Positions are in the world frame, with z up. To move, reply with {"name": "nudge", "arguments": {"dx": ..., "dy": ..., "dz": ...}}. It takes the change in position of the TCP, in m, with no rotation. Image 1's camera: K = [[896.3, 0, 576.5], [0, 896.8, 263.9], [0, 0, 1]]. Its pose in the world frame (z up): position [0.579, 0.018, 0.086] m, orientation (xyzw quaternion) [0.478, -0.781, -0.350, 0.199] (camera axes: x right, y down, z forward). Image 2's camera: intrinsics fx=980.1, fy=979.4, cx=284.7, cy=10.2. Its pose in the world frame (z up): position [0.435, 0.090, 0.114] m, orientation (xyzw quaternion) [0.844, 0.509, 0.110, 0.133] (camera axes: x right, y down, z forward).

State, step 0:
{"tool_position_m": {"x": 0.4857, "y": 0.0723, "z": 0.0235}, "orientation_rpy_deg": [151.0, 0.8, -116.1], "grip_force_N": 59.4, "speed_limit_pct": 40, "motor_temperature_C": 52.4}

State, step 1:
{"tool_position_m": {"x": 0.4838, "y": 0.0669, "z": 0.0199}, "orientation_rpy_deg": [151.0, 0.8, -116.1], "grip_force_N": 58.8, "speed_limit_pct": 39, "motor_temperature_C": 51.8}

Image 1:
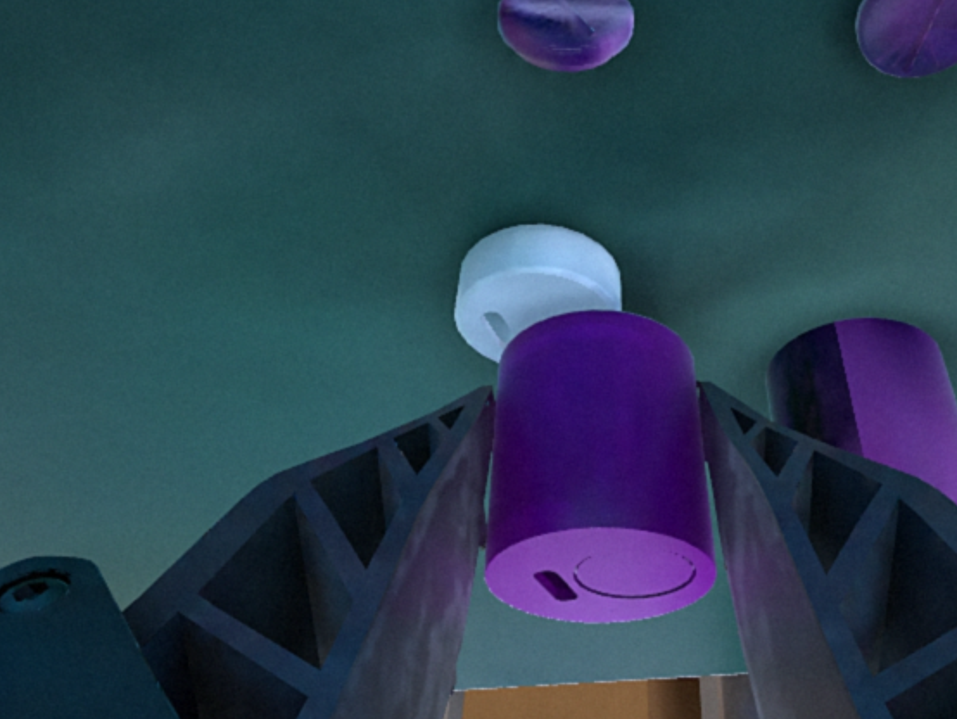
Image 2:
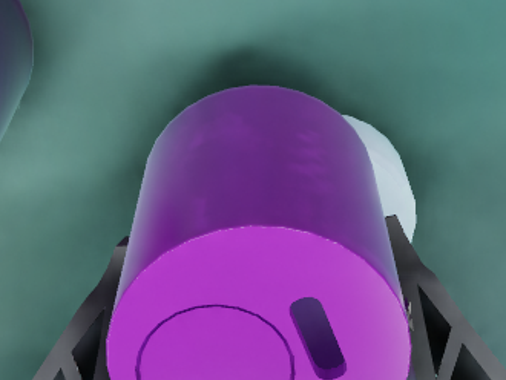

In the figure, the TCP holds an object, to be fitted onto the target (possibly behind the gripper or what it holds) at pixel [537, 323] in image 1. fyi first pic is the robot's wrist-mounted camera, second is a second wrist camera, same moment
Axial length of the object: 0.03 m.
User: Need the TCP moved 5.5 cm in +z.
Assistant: {"name": "nudge", "arguments": {"dx": 0.0000, "dy": 0.0000, "dz": 0.0550}}
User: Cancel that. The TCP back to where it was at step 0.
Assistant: {"name": "nudge", "arguments": {"dx": 0.0019, "dy": 0.0054, "dz": 0.0036}}
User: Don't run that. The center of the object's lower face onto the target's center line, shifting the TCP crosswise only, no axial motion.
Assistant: {"name": "nudge", "arguments": {"dx": 0.0096, "dy": 0.0042, "dz": 0.0000}}
